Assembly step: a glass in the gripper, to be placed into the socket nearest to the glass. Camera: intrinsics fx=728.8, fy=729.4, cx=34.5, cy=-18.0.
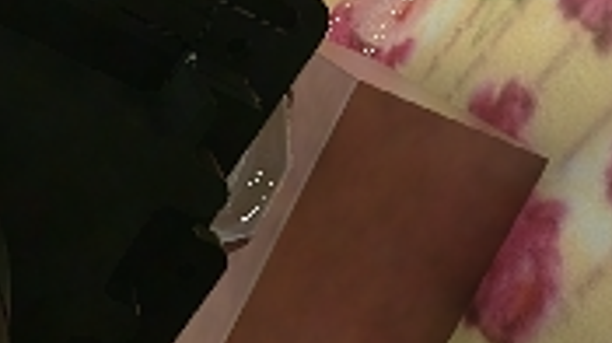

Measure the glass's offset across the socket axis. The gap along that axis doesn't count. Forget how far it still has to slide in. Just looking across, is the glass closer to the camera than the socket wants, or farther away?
closer

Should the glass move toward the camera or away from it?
away

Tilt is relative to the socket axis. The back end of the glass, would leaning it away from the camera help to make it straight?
Yes

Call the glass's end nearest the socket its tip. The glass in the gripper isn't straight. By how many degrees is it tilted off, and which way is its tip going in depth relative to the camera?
16.0°, tip away from the camera
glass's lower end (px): (228, 155)
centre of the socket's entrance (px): (238, 162)
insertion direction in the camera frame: [0.92, 0.38, 0.05]
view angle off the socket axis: 67.7 degrees
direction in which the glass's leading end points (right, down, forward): [0.87, 0.38, 0.33]
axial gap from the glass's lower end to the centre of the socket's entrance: 6.4 mm
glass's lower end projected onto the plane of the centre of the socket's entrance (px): (250, 164)
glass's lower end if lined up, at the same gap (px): (217, 154)
